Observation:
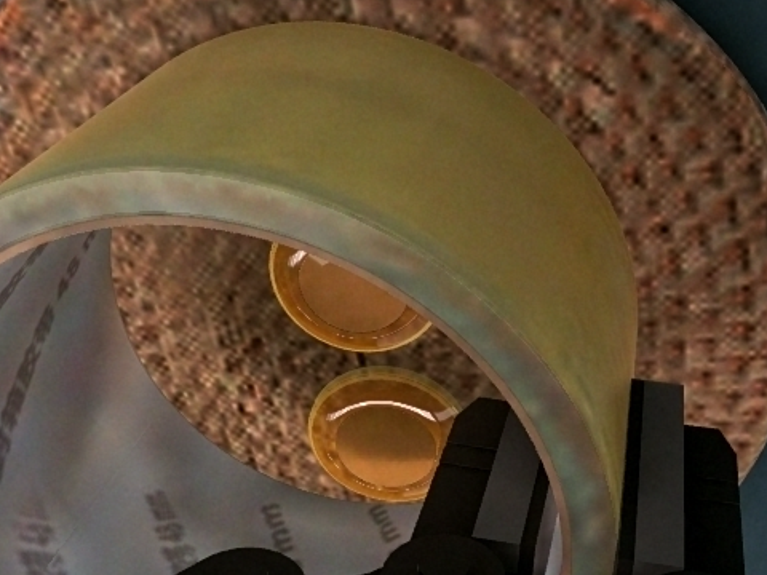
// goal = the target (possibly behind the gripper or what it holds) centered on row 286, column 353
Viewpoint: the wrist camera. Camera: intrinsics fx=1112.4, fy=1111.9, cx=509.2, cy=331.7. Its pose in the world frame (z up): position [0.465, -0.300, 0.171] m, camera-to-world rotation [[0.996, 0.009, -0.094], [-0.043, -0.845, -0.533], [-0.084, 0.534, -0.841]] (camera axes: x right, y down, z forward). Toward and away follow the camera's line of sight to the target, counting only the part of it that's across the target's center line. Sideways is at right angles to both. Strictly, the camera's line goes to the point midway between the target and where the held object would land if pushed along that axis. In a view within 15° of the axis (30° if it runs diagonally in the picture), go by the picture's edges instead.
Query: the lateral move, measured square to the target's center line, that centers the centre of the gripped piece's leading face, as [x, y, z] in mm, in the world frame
[-2.3, -3.2, 0.0]
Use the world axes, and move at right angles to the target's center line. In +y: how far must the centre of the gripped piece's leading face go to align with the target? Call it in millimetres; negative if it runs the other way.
-3
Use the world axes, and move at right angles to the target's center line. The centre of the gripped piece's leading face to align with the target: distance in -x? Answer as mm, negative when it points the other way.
2
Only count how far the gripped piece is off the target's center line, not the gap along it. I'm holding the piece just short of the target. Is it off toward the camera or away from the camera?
It's off toward the camera.
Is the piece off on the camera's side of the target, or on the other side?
the camera's side
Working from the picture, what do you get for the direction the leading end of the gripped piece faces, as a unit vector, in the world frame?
[0.06, -0.04, -1.00]
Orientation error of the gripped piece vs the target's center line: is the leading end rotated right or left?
Right
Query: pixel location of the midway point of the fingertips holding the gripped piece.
(591, 463)
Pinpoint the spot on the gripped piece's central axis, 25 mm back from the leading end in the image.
(301, 397)
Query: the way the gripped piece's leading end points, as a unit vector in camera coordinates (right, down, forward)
[0.14, -0.50, 0.85]
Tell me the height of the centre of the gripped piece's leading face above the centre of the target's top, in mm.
12
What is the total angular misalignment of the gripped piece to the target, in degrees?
3.7
